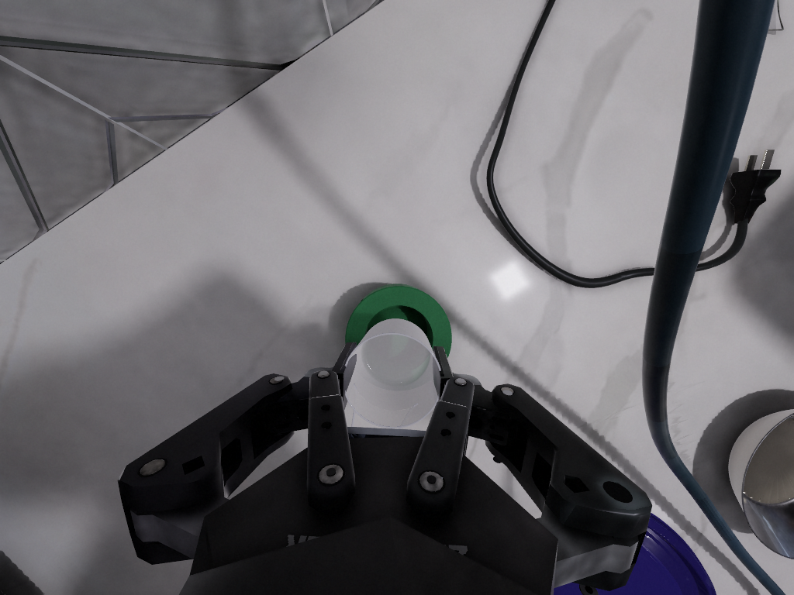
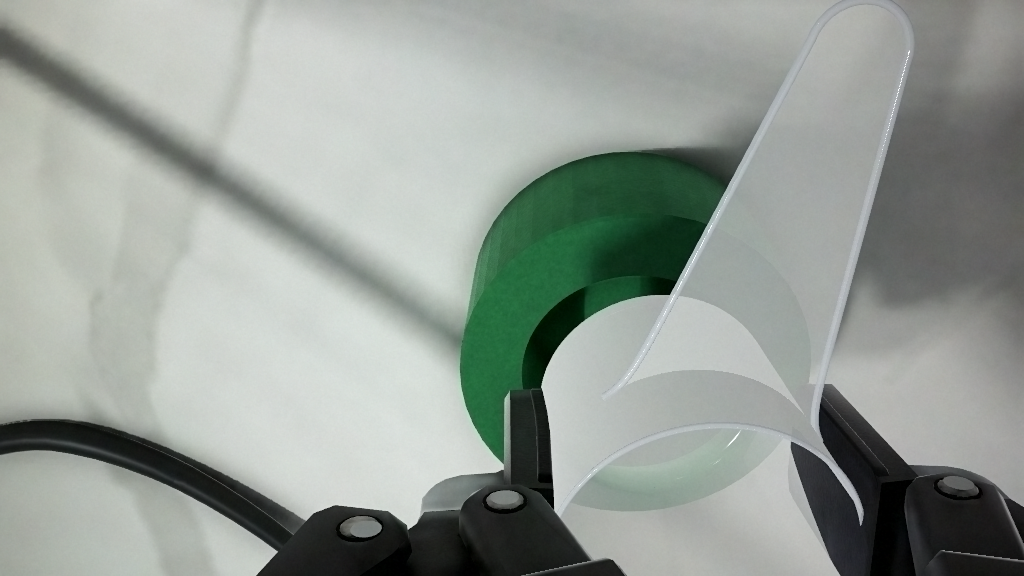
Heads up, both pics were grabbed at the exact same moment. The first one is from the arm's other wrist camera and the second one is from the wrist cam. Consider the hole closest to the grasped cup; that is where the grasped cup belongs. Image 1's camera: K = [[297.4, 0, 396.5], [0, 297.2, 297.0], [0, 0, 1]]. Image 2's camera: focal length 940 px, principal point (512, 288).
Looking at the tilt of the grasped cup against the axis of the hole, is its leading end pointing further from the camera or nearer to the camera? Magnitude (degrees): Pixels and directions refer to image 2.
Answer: 1° further
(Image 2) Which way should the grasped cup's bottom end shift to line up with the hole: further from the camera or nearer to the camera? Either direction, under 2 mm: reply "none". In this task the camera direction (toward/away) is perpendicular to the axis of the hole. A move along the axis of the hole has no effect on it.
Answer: Further
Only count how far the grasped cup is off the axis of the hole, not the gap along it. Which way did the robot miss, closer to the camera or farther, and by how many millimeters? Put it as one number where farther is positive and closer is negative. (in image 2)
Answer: -4 mm
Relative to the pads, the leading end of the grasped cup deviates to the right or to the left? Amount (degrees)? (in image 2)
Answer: 0°
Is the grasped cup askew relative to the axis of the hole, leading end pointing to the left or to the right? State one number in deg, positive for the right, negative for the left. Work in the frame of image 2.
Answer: -4
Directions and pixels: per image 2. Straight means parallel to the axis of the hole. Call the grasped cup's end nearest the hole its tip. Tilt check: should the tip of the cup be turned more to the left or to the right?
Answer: right
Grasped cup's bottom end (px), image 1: (395, 351)
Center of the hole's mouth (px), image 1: (398, 339)
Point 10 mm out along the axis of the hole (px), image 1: (399, 343)
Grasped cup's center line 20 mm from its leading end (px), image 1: (394, 362)
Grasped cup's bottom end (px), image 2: (652, 391)
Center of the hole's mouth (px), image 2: (633, 376)
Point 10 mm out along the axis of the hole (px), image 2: (637, 403)
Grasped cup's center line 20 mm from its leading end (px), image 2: (670, 451)
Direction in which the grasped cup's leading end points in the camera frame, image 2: [-0.03, -0.42, 0.91]
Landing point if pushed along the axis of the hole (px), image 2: (646, 356)
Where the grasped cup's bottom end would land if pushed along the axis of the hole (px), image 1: (395, 346)
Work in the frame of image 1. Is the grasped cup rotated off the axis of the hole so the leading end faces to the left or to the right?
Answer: Right
